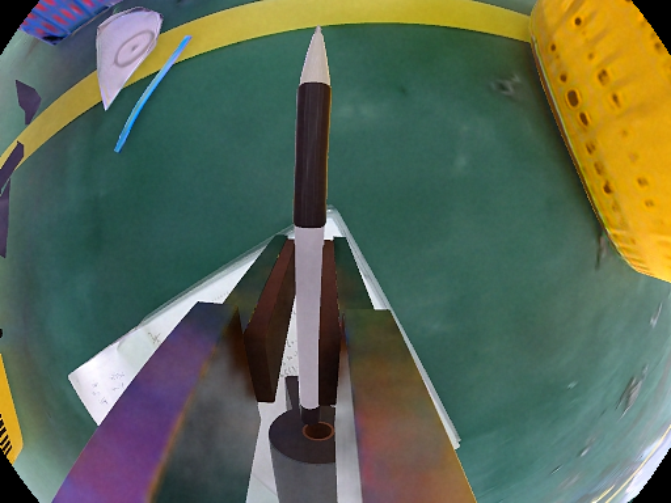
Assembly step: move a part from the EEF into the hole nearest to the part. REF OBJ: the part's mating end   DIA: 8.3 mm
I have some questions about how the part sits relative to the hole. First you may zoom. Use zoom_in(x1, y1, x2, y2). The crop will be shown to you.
zoom_in(240, 320, 380, 460)
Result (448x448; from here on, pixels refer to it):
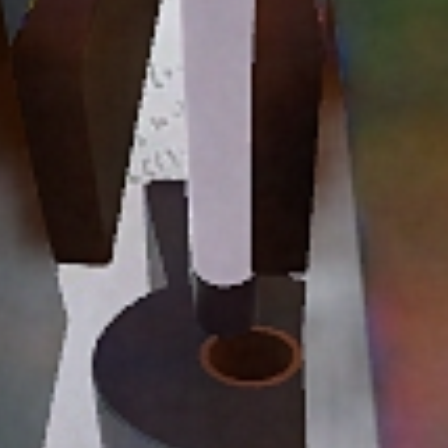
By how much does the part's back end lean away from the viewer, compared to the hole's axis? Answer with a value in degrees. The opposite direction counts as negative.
-16
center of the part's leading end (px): [226, 318]
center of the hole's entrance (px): [250, 354]
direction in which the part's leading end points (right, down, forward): [-0.04, 0.96, 0.29]
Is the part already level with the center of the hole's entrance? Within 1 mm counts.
no
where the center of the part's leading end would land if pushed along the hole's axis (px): [227, 357]
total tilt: 16°
